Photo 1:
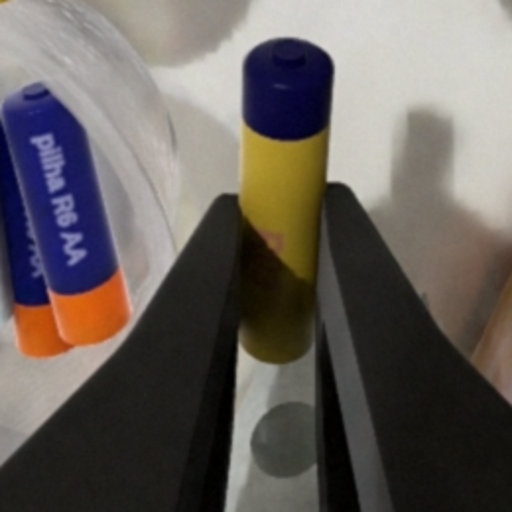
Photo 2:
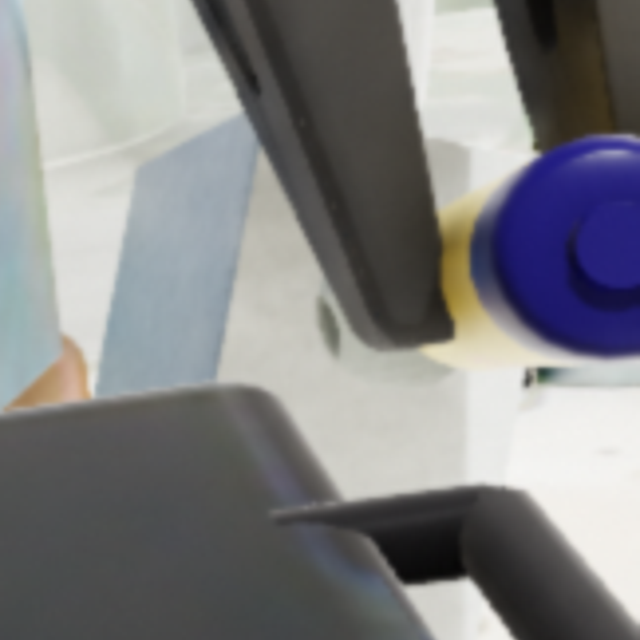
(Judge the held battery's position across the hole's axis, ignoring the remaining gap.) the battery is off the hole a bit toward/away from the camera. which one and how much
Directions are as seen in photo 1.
toward, 1.1 mm
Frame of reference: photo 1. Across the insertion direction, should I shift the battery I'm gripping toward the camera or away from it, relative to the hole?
I should shift it away from the camera.
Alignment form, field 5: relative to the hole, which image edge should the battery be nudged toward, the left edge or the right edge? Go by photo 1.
Left edge
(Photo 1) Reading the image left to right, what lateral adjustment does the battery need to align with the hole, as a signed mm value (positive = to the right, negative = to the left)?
-2.9 mm
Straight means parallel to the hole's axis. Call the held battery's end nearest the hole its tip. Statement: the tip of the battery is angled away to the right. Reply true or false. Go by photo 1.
false
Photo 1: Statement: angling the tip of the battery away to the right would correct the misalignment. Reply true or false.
true
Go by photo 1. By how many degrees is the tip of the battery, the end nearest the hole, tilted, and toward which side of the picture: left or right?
15° to the left
